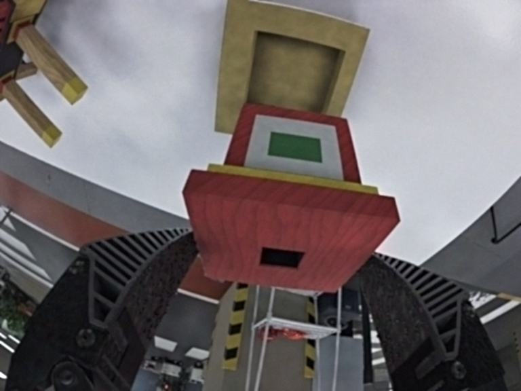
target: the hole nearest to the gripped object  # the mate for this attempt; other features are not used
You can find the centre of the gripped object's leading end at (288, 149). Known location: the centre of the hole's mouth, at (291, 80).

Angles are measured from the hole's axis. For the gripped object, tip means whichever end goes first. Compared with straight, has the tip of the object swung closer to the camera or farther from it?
closer
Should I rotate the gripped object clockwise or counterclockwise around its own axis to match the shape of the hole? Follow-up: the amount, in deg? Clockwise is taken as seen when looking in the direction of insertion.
clockwise, 4°
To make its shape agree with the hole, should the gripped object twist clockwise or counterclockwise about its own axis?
clockwise
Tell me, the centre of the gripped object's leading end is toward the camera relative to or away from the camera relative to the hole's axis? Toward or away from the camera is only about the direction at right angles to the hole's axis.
away
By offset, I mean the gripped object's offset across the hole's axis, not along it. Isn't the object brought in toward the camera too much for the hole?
No
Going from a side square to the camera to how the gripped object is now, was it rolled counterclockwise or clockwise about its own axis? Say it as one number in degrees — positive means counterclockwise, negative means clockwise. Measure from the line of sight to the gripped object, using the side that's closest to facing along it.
-6
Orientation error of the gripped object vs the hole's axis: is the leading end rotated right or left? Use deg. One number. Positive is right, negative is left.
0
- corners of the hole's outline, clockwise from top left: (254, 29), (346, 50), (321, 127), (242, 110)
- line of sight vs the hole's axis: 18°
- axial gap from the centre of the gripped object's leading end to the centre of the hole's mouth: 36.2 mm
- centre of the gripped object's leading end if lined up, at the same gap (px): (290, 101)
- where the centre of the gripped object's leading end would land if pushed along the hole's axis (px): (290, 120)
